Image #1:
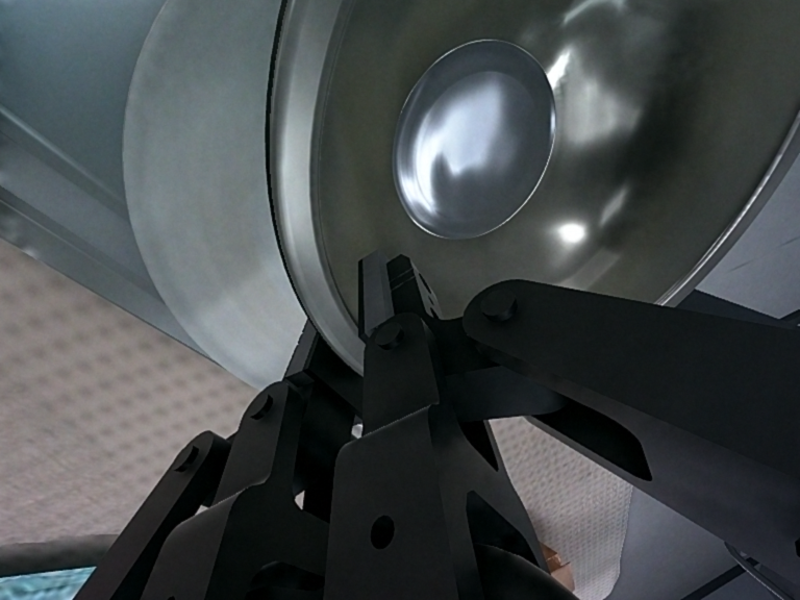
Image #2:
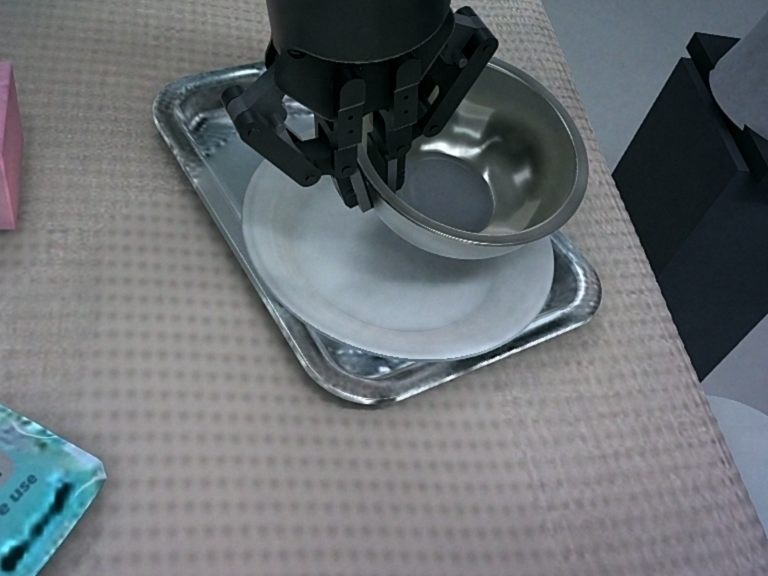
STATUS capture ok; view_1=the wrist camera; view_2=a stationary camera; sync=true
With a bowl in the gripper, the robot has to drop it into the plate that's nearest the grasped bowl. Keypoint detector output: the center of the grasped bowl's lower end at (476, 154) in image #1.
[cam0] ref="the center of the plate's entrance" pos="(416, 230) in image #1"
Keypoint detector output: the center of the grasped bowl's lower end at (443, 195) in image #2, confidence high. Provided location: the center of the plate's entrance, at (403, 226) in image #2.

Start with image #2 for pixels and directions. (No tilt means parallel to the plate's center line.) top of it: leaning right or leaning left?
right

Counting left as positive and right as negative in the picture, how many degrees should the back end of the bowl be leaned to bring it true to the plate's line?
3°

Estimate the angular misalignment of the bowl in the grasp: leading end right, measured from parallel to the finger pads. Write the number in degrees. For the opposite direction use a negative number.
-12

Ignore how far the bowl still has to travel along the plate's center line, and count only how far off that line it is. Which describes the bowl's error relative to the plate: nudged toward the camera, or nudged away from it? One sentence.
It's nudged away from the camera.

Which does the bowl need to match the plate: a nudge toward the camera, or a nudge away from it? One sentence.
It needs a nudge toward the camera.

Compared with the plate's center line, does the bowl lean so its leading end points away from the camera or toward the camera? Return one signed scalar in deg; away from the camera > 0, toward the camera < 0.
8

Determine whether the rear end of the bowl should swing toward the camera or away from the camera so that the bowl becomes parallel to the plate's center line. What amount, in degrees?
away, 8°
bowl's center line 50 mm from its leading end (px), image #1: (584, 194)
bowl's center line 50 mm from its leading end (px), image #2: (469, 142)
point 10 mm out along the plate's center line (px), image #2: (407, 215)
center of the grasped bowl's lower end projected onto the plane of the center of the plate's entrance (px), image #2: (440, 202)
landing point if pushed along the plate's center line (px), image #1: (467, 153)

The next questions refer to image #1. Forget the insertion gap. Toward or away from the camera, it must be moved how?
Toward the camera

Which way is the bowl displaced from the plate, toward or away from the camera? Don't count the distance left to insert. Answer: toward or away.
away

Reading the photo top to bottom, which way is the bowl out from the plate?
Toward the top

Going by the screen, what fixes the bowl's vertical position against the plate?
Bring it lower
